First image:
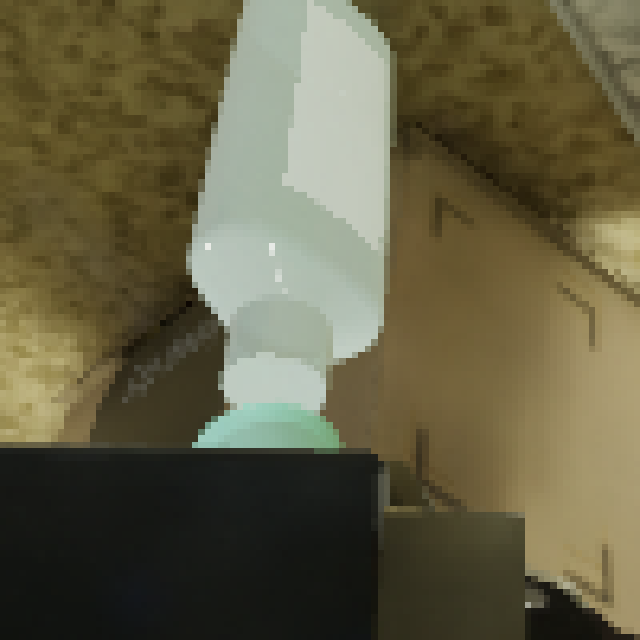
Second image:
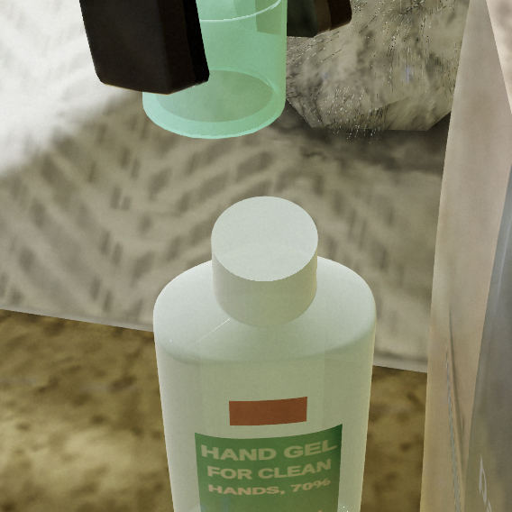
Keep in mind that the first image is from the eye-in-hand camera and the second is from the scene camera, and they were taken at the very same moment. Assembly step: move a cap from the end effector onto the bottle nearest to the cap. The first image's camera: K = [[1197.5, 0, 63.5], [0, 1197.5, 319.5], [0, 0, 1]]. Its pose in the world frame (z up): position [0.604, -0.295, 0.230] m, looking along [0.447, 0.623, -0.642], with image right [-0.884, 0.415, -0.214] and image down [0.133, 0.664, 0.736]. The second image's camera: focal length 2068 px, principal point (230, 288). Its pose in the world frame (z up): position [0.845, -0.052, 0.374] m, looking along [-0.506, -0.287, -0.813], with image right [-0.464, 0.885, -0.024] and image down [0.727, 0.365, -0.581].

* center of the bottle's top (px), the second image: (264, 238)
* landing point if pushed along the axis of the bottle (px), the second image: (218, 194)
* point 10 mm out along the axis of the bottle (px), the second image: (263, 200)
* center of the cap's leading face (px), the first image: (265, 460)

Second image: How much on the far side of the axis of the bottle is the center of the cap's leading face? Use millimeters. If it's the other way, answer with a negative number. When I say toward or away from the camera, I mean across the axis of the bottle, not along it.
9.5

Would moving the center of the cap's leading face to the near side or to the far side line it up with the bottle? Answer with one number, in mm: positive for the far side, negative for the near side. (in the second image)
-9.5
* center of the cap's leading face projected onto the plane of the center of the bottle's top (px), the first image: (280, 342)

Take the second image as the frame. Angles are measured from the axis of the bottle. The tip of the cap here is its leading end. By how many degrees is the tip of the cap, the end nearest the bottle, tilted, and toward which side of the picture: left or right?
2° to the left

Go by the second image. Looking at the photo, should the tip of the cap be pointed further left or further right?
It should be pointed further right.

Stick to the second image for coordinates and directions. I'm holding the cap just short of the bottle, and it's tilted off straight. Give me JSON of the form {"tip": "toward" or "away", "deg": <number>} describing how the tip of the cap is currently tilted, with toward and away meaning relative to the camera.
{"tip": "toward", "deg": 19}

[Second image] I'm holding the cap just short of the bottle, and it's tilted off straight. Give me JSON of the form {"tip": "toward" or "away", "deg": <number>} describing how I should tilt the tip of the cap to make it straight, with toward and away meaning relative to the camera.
{"tip": "away", "deg": 19}
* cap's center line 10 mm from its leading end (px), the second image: (213, 47)
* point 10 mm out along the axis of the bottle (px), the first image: (267, 436)
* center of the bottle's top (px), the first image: (273, 389)
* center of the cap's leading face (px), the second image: (214, 103)

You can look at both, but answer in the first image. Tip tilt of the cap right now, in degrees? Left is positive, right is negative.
+13°

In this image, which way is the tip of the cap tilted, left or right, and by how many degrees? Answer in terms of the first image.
Left, 13 degrees
